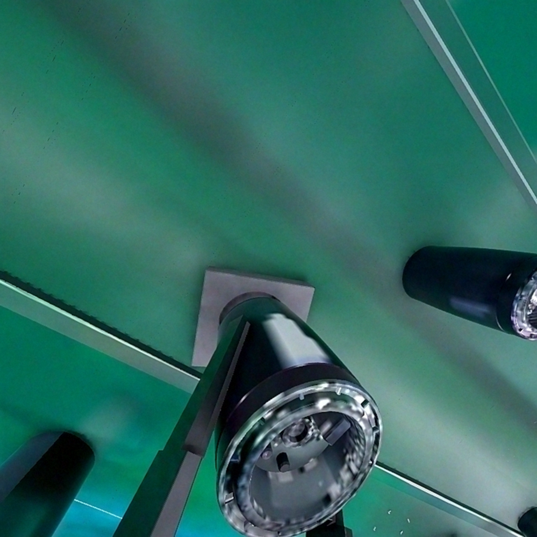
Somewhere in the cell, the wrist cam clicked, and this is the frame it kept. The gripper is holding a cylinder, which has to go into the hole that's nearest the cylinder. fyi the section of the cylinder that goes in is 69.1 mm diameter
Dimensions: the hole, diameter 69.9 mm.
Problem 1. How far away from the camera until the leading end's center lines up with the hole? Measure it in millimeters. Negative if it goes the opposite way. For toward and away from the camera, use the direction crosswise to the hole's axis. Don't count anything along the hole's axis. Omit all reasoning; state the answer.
3.4
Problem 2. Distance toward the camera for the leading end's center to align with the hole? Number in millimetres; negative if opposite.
-3.4
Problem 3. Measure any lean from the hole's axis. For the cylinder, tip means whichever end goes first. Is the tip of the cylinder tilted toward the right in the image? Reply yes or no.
no
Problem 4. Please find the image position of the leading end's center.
(259, 335)
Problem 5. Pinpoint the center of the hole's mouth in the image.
(254, 325)
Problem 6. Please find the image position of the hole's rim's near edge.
(248, 292)
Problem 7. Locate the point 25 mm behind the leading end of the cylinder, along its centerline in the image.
(266, 353)
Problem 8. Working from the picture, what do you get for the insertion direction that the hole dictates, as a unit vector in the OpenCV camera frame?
[-0.16, -0.20, 0.97]
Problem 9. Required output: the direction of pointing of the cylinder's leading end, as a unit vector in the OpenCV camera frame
[-0.25, -0.15, 0.95]
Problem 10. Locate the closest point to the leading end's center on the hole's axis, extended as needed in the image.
(256, 339)
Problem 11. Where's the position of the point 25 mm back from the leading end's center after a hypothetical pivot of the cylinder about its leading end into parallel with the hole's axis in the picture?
(263, 355)
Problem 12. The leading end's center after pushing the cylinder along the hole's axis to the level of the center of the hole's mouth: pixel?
(256, 321)
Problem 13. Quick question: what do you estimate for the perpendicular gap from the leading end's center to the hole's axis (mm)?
4.3 mm
